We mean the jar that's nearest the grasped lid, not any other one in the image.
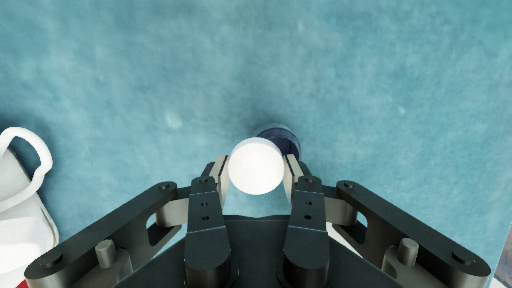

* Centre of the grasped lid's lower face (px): [256, 162]
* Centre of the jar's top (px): [278, 157]
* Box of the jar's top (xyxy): [254, 134, 301, 178]
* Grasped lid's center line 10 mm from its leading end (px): [256, 168]
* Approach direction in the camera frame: [-0.07, -0.29, 0.95]
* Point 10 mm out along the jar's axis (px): [280, 162]
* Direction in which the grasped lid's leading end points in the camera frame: [0.00, -0.31, 0.95]
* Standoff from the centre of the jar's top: 2.2 mm
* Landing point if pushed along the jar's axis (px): [256, 161]
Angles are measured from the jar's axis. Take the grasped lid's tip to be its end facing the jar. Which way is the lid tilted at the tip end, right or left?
Right
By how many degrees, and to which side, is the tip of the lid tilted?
4° to the right
